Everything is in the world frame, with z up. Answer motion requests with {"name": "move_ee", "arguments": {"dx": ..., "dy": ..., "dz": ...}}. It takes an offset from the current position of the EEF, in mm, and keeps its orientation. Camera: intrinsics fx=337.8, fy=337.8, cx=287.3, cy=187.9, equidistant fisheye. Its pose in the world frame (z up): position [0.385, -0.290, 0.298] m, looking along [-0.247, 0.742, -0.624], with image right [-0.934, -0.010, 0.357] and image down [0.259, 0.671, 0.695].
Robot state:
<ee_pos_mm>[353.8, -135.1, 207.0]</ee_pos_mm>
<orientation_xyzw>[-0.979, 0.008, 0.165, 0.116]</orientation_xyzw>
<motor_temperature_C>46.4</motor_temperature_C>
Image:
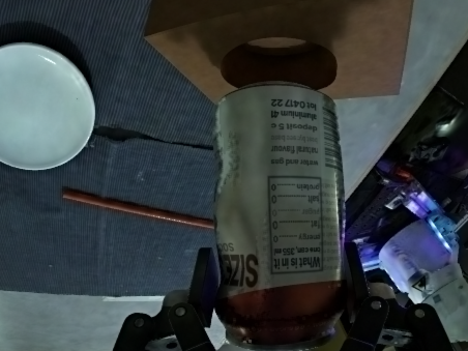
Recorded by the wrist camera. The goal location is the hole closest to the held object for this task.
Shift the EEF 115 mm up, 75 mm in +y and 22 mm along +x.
{"name": "move_ee", "arguments": {"dx": 22.0, "dy": 75.0, "dz": 115.0}}
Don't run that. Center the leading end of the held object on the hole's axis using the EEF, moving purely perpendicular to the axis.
{"name": "move_ee", "arguments": {"dx": -2.6, "dy": 6.2, "dz": -3.2}}
